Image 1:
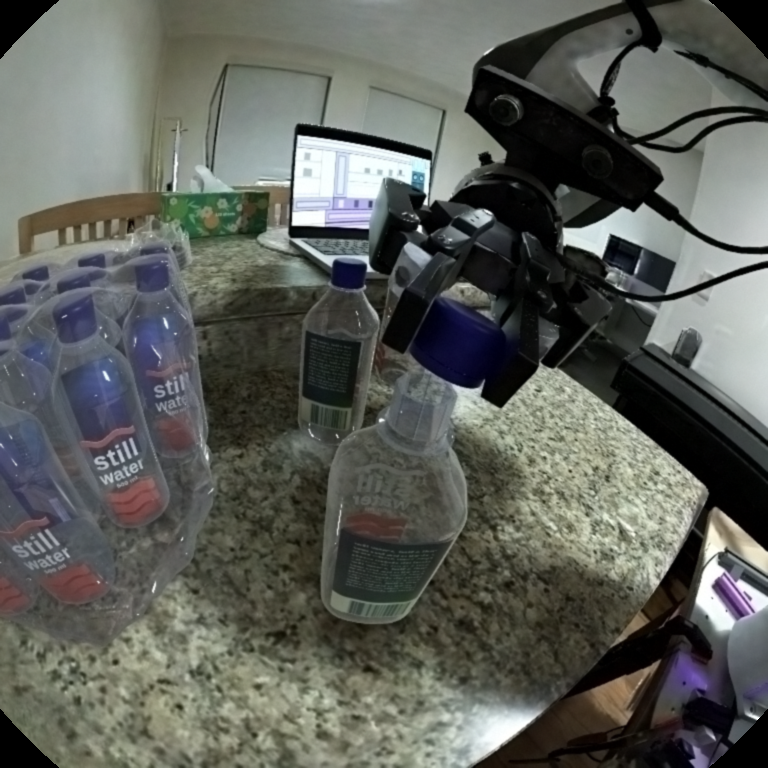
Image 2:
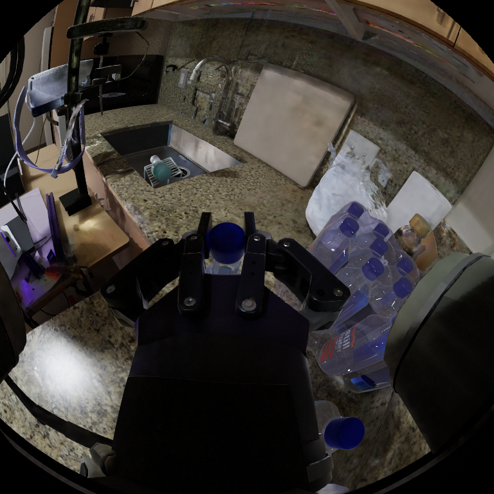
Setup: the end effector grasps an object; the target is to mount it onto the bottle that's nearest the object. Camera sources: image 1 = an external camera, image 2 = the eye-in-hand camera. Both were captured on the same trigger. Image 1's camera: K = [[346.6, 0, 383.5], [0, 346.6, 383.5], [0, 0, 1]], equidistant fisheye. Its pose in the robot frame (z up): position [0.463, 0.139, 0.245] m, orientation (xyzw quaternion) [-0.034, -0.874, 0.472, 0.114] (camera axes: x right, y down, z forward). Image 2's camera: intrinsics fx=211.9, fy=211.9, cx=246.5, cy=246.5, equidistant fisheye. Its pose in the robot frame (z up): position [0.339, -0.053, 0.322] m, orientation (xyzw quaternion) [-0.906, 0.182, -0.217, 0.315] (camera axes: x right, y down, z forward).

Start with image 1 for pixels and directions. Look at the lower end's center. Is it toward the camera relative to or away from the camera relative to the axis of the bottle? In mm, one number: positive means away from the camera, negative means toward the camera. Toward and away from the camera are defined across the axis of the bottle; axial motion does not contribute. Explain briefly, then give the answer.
Image 1: lower end at (444, 364), bottle at (427, 387)
Image 2: lower end at (227, 249), bottle at (228, 260)
Let g be the gap along the axis, d the offset away from image 1's camera, and s the offset to the right in image 1
s ≈ 3.9 mm
In image 1 it looks 9.5 mm out along the axis: 0.86 g + 0.51 d - 0.01 s = 9.5
In image 2 it looks 8.4 mm out along the axis: 0.64 g - 0.74 d - 0.21 s = 8.4
Solving: g = 12.2 mm, d = -1.9 mm
Final answer: -1.9
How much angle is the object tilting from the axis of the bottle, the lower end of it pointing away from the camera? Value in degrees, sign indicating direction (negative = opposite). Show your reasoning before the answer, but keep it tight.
Lower end at (444, 364)
20 mm back along its center line: (472, 315)
If it were straight, that would be at (459, 312)
The difference has a component of 2.5 px away from the camera
At about 0.9 px/mm, that's 2.5 / 0.9 = 2.8 mm
Its upper end leans asin(2.8 / 20) = 8° that way, so its lower end points toward the camera
Final answer: -8
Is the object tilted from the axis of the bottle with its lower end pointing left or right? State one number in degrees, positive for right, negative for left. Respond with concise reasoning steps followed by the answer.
Lower end at (444, 364)
20 mm back along its center line: (472, 315)
If it were straight, that would be at (459, 312)
The difference has a component of 13.2 px right
At about 3.0 px/mm, that's 13.2 / 3.0 = 4.4 mm
Its upper end leans asin(4.4 / 20) = 13° that way, so its lower end points left
Final answer: -13
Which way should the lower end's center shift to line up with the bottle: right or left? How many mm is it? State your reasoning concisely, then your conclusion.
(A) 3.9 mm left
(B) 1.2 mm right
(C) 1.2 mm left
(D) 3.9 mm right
Lower end at (444, 364), bottle at (427, 387)
Gap along the axis ≈ 12.2 mm
Pushed straight on, it lands at (436, 393)
Its miss has a component of 10.4 px right
Scale that way ≈ 2.68 px/mm
Offset = 10.4 / 2.68 = 3.9 mm
Final answer: A
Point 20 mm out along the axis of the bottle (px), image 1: (440, 340)
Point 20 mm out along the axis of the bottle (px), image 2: (233, 245)
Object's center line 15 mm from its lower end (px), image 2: (227, 238)
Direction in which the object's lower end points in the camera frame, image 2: [-0.07, 0.55, 0.83]
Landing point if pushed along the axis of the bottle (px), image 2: (224, 258)
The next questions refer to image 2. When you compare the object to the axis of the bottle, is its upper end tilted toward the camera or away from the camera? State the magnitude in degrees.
11° toward
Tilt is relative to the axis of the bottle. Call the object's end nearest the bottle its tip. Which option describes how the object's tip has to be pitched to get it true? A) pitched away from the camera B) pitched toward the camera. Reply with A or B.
B
